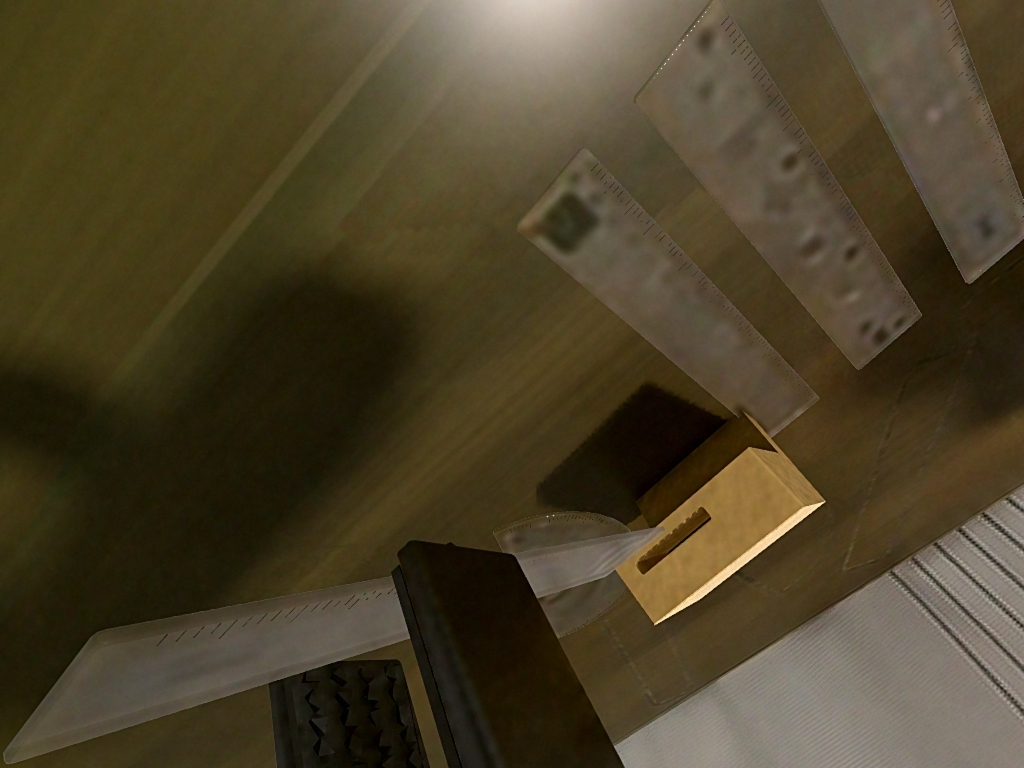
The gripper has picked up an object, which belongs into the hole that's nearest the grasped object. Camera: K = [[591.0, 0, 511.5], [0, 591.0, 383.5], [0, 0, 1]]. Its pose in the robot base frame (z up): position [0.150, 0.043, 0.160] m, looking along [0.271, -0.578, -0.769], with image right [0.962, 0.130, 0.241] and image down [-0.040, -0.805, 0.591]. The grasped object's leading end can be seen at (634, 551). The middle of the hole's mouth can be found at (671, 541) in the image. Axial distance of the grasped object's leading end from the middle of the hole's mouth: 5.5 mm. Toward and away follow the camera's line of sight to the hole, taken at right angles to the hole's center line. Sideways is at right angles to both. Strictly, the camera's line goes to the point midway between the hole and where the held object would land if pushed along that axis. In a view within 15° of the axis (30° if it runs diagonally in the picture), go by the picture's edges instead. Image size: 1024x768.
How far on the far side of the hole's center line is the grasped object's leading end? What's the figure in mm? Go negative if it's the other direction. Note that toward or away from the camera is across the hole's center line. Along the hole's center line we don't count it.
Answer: 11.4
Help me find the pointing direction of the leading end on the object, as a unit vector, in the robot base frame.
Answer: [0.76, -0.50, -0.41]
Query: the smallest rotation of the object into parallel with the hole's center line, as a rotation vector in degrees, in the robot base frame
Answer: [0, 1, -1]
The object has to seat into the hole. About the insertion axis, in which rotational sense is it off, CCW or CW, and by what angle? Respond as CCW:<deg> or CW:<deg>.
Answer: CW:3
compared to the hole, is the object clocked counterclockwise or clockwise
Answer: clockwise
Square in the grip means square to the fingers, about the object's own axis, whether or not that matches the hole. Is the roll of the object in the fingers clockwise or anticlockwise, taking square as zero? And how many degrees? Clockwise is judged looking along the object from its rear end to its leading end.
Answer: Clockwise, 1°
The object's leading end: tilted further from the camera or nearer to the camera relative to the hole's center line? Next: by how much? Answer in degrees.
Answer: Nearer, 1°
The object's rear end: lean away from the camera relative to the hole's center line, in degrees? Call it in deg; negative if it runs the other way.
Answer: 1
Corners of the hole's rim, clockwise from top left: (633, 563), (701, 505), (712, 518), (643, 575)
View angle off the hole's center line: 20°
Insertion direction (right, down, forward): [0.55, 0.13, 0.82]
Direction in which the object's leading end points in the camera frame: [0.57, 0.13, 0.81]
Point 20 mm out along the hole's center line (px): (649, 547)
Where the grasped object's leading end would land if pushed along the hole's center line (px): (640, 550)
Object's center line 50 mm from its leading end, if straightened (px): (560, 571)
